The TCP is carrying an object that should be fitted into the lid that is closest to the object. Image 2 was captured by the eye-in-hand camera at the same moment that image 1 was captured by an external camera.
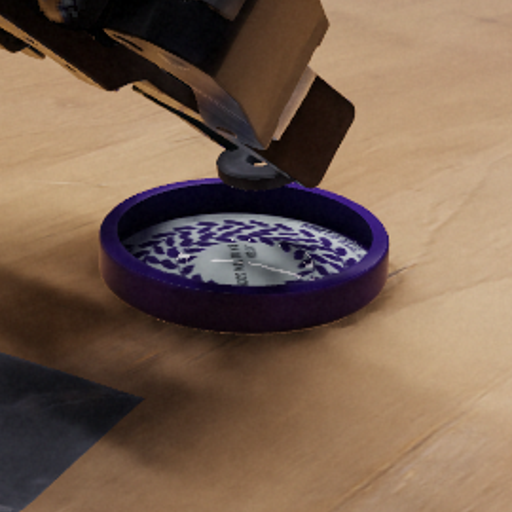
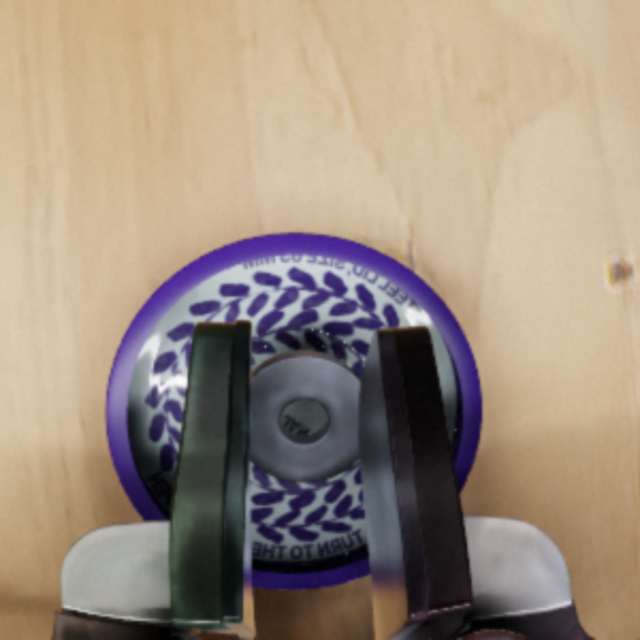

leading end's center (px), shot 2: (303, 414)
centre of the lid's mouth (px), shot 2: (297, 423)
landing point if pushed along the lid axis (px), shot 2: (295, 397)
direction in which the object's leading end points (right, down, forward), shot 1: [0.01, 0.83, 0.55]
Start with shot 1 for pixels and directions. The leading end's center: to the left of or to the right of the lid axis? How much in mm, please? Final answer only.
right, 3.0 mm
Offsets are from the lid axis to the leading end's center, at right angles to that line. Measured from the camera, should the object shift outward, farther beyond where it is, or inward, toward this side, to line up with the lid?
Inward
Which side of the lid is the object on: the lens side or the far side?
the far side
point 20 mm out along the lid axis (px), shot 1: (249, 150)
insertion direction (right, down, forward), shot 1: [-0.11, 0.88, 0.46]
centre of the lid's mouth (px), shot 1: (247, 231)
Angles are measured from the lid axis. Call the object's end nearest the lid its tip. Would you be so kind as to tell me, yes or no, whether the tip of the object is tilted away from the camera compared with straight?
Yes
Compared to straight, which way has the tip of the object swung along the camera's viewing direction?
Away from the camera
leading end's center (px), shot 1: (262, 169)
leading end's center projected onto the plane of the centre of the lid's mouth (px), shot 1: (260, 225)
